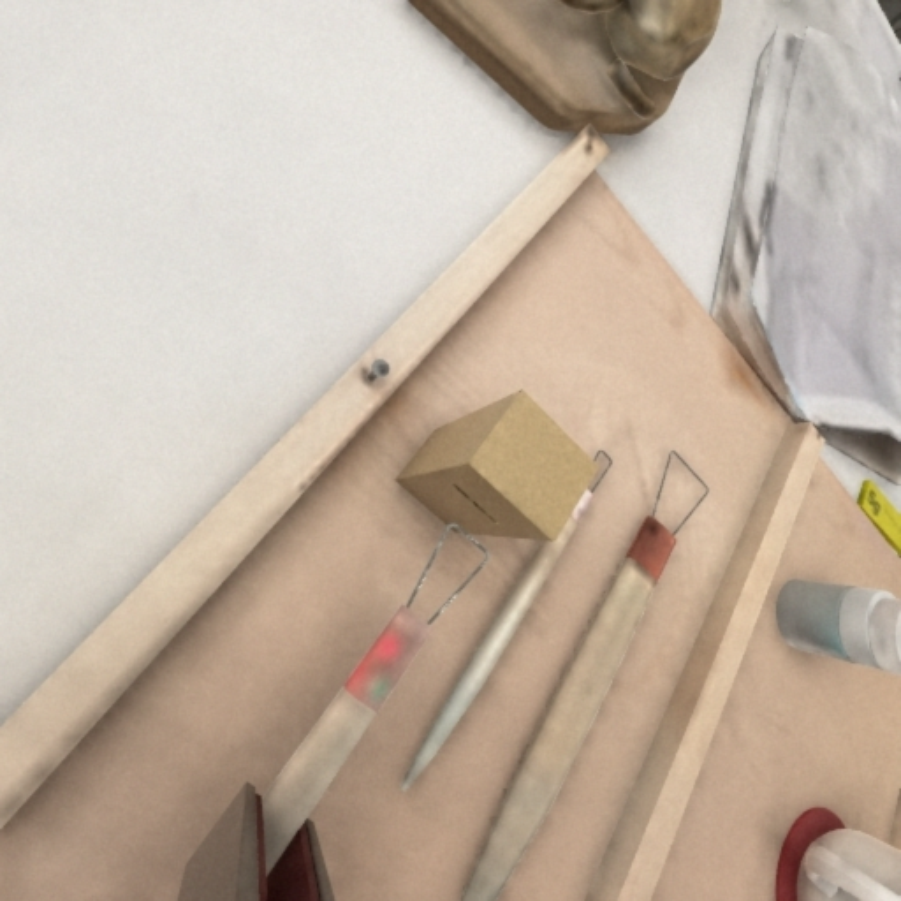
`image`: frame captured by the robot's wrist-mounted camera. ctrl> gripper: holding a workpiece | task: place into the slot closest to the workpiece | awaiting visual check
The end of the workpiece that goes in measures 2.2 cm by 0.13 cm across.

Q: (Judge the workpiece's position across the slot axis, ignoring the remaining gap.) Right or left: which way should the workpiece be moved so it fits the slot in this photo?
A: left
